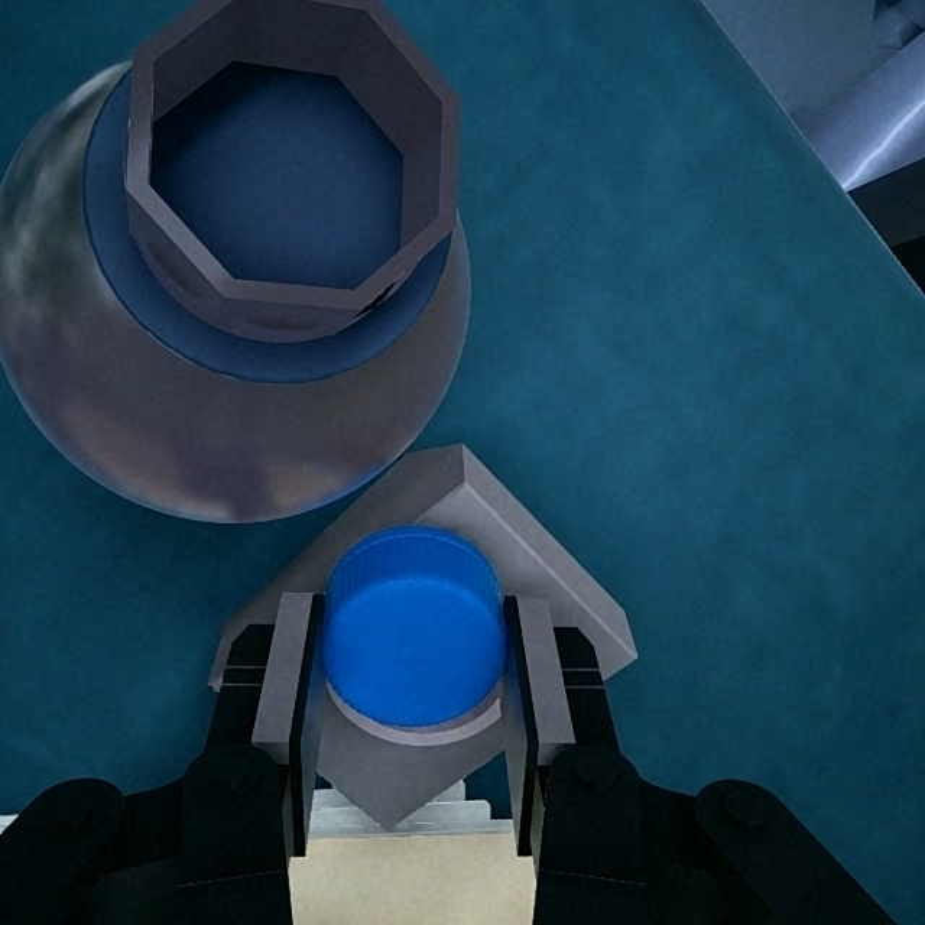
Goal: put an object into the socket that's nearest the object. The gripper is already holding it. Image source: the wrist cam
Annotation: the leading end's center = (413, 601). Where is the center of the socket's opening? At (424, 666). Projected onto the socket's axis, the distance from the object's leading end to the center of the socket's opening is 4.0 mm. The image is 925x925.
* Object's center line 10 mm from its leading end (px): (413, 634)
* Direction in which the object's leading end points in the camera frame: [-0.05, -0.43, 0.90]
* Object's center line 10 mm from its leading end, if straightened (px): (412, 634)
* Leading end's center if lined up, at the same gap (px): (424, 679)
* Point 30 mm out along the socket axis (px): (423, 778)
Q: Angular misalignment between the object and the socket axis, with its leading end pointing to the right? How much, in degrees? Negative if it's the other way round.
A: -1.2
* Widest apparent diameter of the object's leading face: 176 px
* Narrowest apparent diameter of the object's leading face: 147 px
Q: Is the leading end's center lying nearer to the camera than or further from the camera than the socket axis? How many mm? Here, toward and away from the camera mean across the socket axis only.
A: 16.9 mm nearer
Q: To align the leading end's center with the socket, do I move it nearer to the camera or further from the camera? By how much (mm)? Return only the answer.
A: 16.9 mm further
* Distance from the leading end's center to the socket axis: 17.1 mm
